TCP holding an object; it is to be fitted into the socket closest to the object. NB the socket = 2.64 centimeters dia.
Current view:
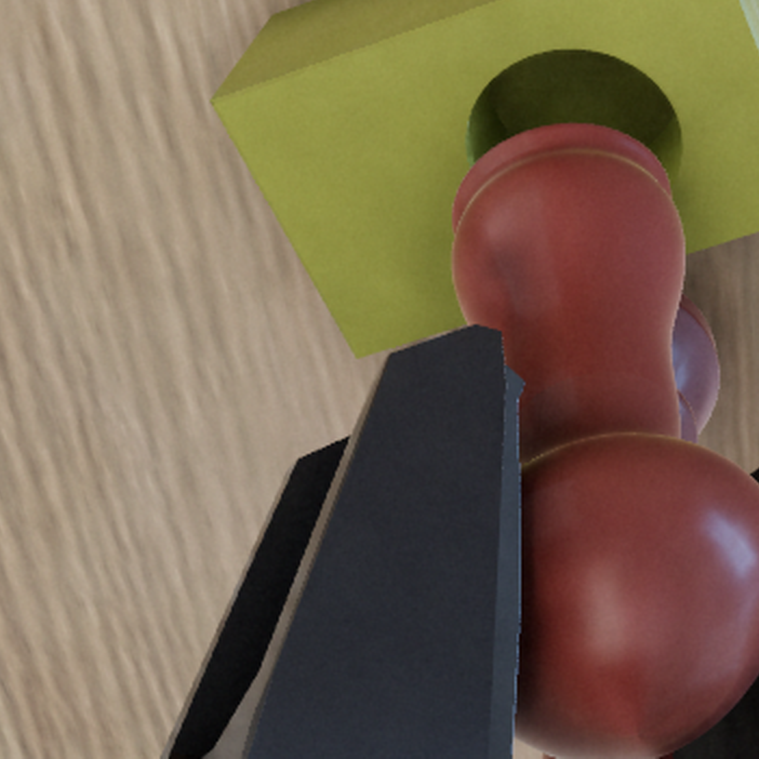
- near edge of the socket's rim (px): (589, 50)
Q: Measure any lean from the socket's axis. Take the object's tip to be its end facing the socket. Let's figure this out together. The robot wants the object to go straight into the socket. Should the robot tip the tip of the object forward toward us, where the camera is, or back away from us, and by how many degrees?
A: Back away from us, 6.4 degrees.
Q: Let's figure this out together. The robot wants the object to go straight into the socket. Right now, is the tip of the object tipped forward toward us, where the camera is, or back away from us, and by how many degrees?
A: Forward toward us, 6.4 degrees.
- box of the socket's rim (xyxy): [466, 49, 682, 238]
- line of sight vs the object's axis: 41.0°
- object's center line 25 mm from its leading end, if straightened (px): (539, 355)
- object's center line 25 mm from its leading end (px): (587, 381)
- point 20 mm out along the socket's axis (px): (559, 242)
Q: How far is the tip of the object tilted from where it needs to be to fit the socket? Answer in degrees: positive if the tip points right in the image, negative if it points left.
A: -11.3°
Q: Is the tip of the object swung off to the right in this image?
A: No.
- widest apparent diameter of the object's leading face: 220 px
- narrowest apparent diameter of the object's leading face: 168 px
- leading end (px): (562, 207)
